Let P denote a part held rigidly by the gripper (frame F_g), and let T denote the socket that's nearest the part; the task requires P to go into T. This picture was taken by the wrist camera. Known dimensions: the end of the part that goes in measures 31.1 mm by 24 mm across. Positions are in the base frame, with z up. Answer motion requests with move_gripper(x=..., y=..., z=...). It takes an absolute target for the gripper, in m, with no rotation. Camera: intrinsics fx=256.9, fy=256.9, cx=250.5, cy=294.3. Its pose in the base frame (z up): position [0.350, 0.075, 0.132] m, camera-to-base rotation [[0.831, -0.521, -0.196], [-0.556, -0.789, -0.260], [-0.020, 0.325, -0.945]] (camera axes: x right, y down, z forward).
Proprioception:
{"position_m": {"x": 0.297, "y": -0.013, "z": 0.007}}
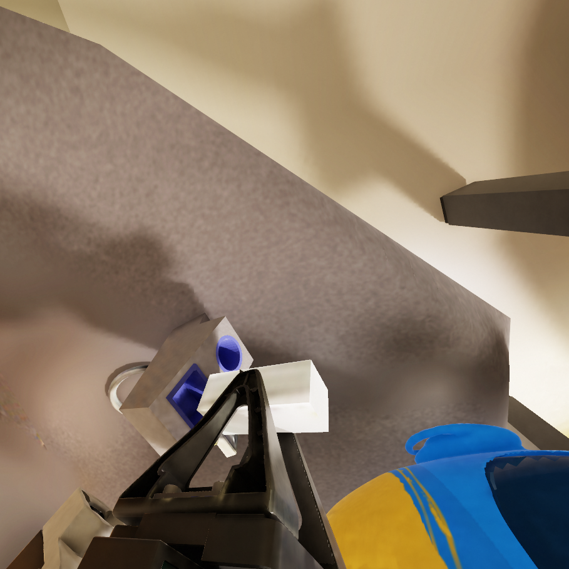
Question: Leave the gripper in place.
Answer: move_gripper(x=0.297, y=-0.013, z=0.007)

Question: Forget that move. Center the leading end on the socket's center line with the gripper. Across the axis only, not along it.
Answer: move_gripper(x=0.297, y=-0.008, z=0.008)
